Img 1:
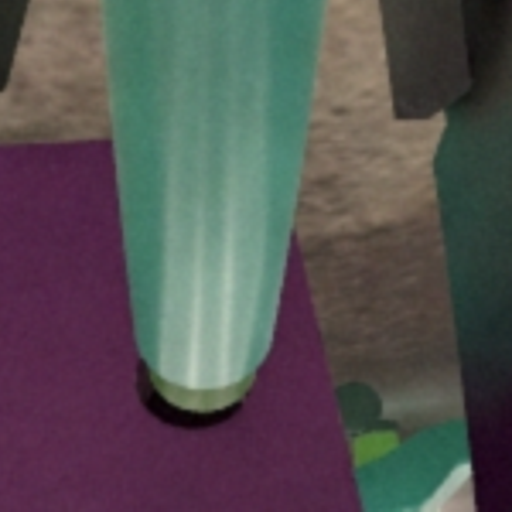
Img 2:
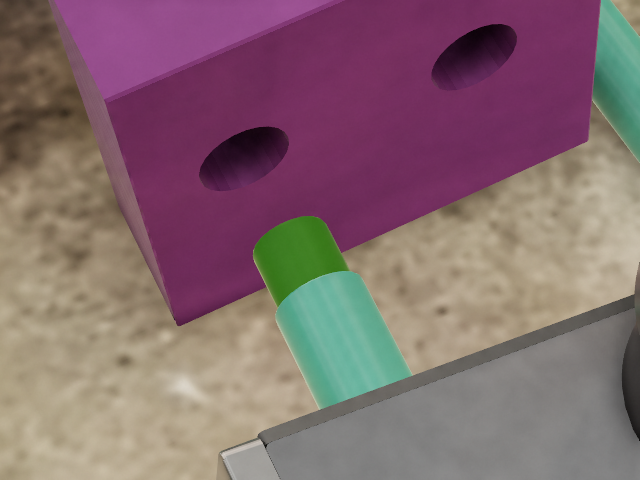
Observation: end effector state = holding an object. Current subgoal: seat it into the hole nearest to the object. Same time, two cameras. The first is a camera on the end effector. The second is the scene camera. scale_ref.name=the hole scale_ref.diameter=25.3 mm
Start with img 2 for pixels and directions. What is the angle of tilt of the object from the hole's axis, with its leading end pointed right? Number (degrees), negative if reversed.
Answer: 1
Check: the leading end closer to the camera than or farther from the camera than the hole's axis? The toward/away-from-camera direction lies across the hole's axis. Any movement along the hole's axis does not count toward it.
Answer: closer
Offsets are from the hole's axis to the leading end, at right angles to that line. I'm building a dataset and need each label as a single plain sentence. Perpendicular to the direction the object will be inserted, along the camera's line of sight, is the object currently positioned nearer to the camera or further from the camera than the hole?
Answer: It is positioned nearer to the camera.
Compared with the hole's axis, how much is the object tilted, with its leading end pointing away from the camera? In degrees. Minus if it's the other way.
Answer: -2
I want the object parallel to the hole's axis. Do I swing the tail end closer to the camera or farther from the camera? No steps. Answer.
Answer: closer
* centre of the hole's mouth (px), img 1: [193, 378]
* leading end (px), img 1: [202, 366]
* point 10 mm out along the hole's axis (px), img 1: [192, 364]
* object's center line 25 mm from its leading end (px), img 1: [204, 315]
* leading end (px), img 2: [288, 239]
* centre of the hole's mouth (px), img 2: [244, 159]
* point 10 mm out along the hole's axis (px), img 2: [260, 188]
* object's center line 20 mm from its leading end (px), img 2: [322, 305]
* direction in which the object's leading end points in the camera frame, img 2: [-0.41, -0.80, 0.44]
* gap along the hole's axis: 31.2 mm
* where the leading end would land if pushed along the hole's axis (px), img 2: [237, 144]
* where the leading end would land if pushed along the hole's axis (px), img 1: [202, 410]
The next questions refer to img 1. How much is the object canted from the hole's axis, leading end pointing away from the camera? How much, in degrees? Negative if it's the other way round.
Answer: -2
